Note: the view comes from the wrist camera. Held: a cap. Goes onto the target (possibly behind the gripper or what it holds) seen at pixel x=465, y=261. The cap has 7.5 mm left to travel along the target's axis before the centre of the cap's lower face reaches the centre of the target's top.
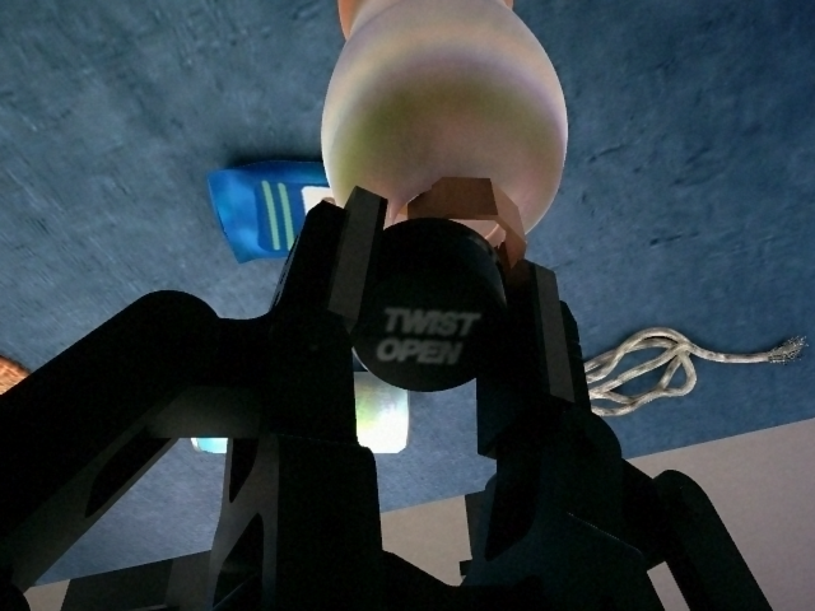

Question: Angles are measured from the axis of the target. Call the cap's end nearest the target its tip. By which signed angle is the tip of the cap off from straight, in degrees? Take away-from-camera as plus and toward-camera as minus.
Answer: +11°

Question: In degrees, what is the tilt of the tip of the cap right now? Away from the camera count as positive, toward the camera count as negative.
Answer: +11°
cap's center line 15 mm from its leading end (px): (430, 328)
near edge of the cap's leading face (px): (416, 217)
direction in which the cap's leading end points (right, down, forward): [-0.02, -0.55, 0.83]
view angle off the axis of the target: 41°
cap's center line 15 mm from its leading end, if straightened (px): (431, 339)
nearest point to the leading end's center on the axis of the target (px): (469, 284)
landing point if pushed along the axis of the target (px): (424, 264)
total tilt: 11°
